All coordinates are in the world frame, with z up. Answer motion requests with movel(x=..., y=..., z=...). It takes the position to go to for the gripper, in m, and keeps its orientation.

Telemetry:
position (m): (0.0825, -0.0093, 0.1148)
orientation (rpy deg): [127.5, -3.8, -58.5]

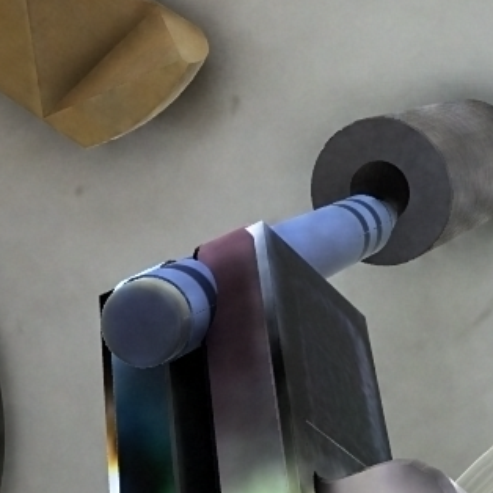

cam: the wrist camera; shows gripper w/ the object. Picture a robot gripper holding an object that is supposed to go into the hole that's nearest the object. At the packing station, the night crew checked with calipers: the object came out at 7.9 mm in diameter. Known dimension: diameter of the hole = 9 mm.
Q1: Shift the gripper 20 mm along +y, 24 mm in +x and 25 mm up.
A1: movel(x=0.1065, y=0.0107, z=0.1398)
